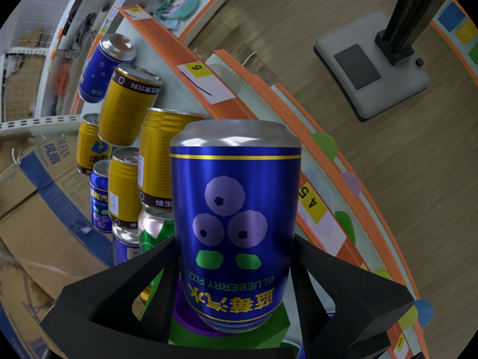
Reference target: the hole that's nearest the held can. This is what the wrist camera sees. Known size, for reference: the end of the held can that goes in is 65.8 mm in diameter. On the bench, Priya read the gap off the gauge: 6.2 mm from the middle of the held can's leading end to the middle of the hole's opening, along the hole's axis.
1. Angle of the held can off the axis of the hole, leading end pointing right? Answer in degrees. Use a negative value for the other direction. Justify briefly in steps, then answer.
Leading end at [234, 303]
50 mm back along its center line: [234, 244]
If it were straight, that would be at [241, 248]
The difference has a component of 6.8 px left
At about 1.75 px/mm, that's 6.8 / 1.75 = 3.9 mm
Its back end leans asin(3.9 / 50) = 4° that way, so its leading end points right
Final answer: 4
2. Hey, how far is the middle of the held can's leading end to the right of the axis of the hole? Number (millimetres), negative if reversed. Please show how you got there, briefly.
Leading end at [234, 303], hole at [216, 296]
Gap along the axis ≈ 6.2 mm
Pushed straight in, it lands at [234, 308]
Its miss has a component of 18.8 px right
Scale that way ≈ 1.35 px/mm
Offset = 18.8 / 1.35 = 13.9 mm
Final answer: 13.9
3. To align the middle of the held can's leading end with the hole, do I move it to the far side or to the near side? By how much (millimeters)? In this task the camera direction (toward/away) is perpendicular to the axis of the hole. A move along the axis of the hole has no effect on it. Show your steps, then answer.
Leading end at [234, 303], hole at [216, 296]
Gap along the axis ≈ 6.2 mm
Pushed straight in, it lands at [234, 308]
Its miss has a component of 10.7 px to the near side
Scale that way ≈ 0.98 px/mm
Offset = 10.7 / 0.98 = 10.9 mm
Final answer: 10.9 mm to the far side
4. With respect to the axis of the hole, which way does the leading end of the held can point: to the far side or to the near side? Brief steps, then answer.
If it were straight, the held can would be seen about 39° from end-on
It's seen about 43° from end-on
Its back end leans 43 - 39 = 4° to the far side, so its leading end points to the near side
Final answer: near side
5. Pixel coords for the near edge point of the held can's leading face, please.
[233, 333]
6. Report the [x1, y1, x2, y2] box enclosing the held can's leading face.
[196, 279, 273, 333]
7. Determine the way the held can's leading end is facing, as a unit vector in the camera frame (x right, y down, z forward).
[-0.01, 0.98, 0.19]
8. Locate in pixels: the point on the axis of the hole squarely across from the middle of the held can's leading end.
[216, 291]
